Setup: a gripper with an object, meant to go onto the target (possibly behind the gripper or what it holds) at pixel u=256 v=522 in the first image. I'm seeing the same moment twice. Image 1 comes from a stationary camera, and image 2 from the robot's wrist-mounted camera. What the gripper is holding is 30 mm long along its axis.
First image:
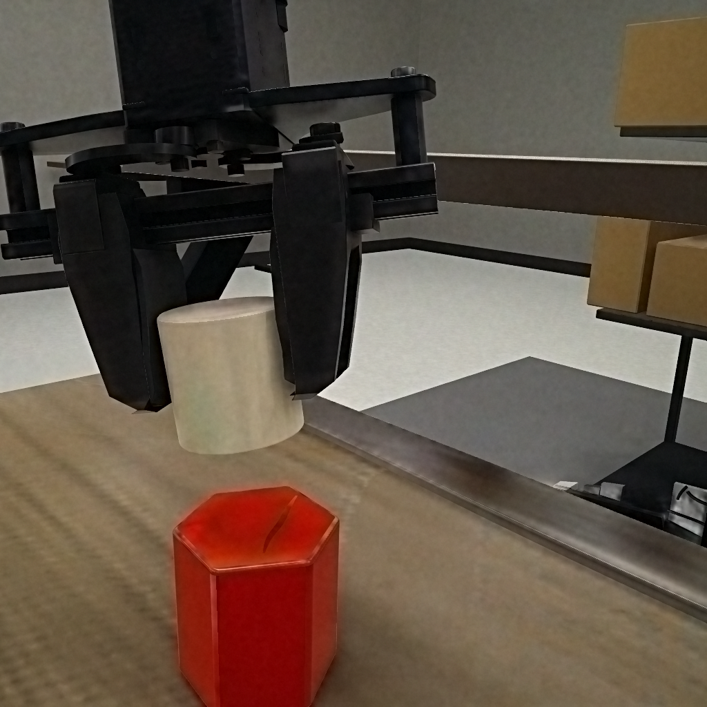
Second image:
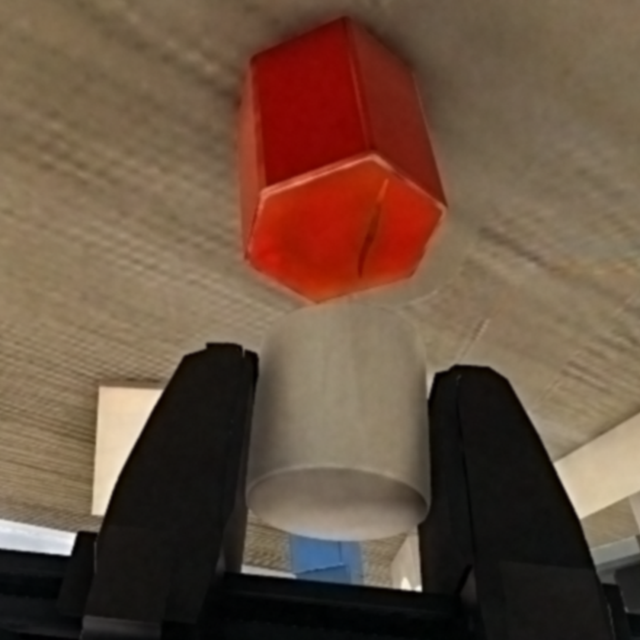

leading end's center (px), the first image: x=242, y=431
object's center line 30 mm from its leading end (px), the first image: x=222, y=306
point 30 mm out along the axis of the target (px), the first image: x=255, y=409
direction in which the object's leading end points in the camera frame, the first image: [0.11, 0.97, 0.23]
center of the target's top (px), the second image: x=341, y=239
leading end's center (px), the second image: x=341, y=351
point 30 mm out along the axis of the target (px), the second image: x=360, y=368
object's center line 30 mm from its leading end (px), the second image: x=335, y=508
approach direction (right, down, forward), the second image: [-0.03, -0.84, 0.54]
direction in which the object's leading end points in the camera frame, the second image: [0.12, -0.82, 0.56]
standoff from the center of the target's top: 25.0 mm
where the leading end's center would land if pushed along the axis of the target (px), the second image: x=327, y=246
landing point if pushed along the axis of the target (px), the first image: x=244, y=525

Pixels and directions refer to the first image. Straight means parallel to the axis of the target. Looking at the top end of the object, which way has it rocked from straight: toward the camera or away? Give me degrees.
Away from the camera, 4°

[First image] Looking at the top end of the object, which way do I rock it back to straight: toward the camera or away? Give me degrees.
Toward the camera, 4°

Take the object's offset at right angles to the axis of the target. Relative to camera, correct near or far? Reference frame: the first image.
Far

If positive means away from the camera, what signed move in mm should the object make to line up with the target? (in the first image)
+1.2 mm

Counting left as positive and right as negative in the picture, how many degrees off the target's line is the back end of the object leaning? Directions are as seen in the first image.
8°

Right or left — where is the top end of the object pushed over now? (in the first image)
It is pushed over to the left.

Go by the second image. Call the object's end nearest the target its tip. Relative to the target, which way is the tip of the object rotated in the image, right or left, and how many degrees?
Right, 8 degrees
